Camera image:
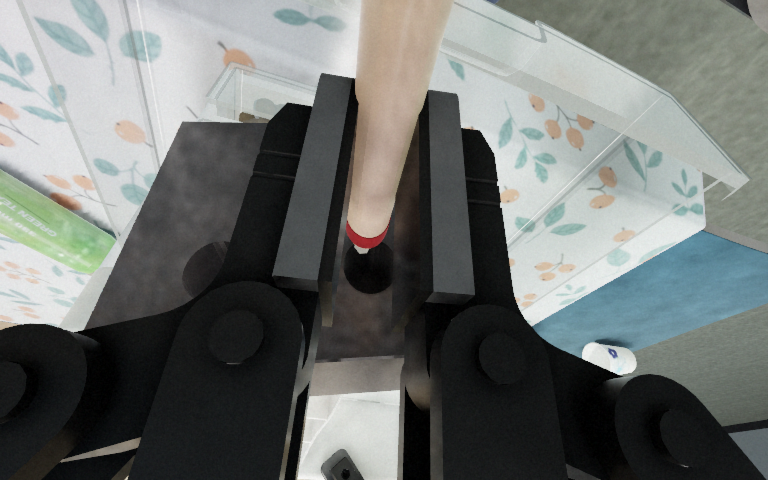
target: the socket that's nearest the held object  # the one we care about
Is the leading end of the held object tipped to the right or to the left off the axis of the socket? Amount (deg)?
left, 3 deg
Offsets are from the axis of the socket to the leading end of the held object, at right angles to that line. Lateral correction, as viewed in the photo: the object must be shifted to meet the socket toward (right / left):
Right
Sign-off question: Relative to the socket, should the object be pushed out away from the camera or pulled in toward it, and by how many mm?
In toward the camera, 4.7 mm
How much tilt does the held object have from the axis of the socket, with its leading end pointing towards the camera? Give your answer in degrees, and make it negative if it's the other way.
-11
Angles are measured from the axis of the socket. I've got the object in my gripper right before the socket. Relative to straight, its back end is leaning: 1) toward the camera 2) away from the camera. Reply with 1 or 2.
1
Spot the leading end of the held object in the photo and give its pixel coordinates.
(362, 244)
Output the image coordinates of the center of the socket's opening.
(370, 264)
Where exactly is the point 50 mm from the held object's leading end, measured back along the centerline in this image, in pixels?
(386, 113)
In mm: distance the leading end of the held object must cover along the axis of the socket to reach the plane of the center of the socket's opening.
3.6 mm
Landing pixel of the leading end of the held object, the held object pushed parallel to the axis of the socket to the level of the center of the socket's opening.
(362, 251)
